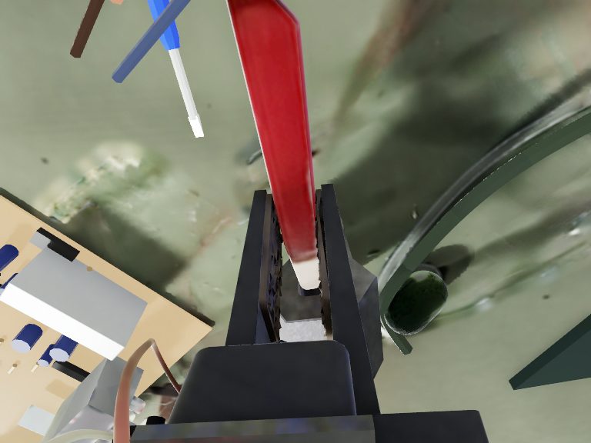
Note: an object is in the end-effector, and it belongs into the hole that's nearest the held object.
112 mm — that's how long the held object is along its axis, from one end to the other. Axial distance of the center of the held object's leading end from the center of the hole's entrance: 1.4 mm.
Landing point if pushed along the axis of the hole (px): (311, 284)
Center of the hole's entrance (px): (317, 282)

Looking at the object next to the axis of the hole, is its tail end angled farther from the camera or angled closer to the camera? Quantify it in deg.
Closer, 1°

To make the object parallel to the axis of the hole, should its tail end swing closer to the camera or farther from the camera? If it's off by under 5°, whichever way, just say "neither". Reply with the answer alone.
neither
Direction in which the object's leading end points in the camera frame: [0.17, 0.85, 0.50]
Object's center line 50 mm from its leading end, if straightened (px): (290, 164)
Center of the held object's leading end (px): (311, 281)

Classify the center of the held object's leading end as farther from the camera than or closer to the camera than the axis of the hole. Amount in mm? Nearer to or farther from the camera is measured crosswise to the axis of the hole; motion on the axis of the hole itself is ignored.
Closer, 0.3 mm
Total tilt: 1°
